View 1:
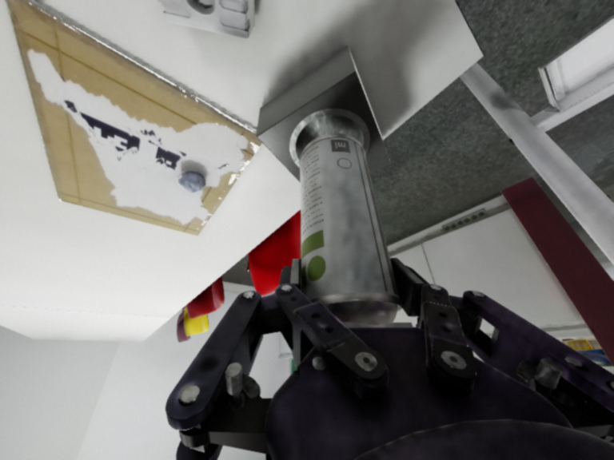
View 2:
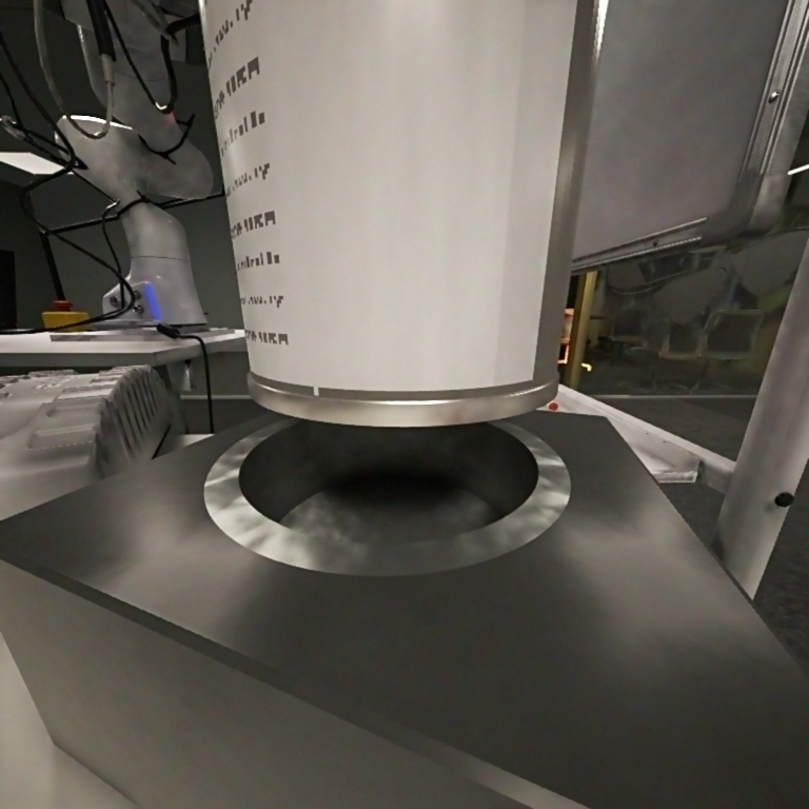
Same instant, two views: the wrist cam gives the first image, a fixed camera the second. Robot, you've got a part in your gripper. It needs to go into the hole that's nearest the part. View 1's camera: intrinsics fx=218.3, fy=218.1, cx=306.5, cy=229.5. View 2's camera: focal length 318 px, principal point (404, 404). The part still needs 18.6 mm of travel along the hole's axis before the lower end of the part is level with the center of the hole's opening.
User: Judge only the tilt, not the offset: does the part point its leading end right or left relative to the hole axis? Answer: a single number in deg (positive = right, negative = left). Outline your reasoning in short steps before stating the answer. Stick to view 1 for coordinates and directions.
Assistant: Leading end at (332, 162)
50 mm back along its center line: (336, 202)
If it were straight, that would be at (337, 202)
The difference has a component of 0.5 px left
At about 1.15 px/mm, that's 0.5 / 1.15 = 0.4 mm
Its tail end leans asin(0.4 / 50) = 0° that way
Answer: 0
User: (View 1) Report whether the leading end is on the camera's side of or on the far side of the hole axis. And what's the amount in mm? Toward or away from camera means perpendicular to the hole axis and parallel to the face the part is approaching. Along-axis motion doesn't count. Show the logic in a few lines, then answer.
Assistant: View 1: leading end at (332, 162), hole at (329, 147)
View 2: leading end at (403, 377), hole at (391, 447)
Let g be the gap along the axis, d the offset away from view 1's camera, and s the offset to the right in view 1
s ≈ 0.8 mm
In view 1 it looks 14.2 mm out along the axis: 0.62 g + 0.78 d = 14.2
In view 2 it looks 16.3 mm out along the axis: 0.91 g - 0.28 d + 0.3 s = 16.3
Solving: g = 18.7 mm, d = 3.4 mm
Answer: Far side, 3.4 mm
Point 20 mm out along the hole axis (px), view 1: (331, 161)
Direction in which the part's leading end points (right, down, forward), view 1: [-0.02, -0.85, 0.52]
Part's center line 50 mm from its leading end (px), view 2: (402, 115)
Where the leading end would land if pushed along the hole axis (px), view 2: (403, 450)
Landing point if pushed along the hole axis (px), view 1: (330, 150)
